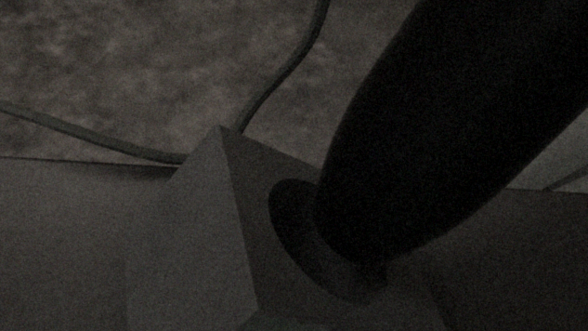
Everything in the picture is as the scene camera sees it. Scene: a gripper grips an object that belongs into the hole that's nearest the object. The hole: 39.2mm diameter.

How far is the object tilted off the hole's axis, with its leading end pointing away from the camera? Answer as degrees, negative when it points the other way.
12
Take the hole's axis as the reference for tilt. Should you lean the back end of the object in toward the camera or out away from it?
away
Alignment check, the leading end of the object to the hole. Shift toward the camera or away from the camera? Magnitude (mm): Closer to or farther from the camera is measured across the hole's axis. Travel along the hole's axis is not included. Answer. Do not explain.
toward, 5.3 mm
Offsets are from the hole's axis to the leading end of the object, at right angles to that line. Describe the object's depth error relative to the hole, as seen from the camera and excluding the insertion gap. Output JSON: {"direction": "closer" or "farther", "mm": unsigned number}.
{"direction": "farther", "mm": 5.3}
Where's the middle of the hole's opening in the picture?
x=329, y=238
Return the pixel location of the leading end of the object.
x=351, y=229
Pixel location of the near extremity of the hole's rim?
x=298, y=266
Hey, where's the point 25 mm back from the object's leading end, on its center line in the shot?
x=405, y=166
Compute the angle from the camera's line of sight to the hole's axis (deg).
61°
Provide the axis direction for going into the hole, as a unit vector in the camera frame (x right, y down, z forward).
[-0.62, 0.64, 0.46]
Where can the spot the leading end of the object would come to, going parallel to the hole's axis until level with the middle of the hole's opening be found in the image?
x=342, y=237
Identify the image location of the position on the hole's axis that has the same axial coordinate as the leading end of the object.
x=339, y=229
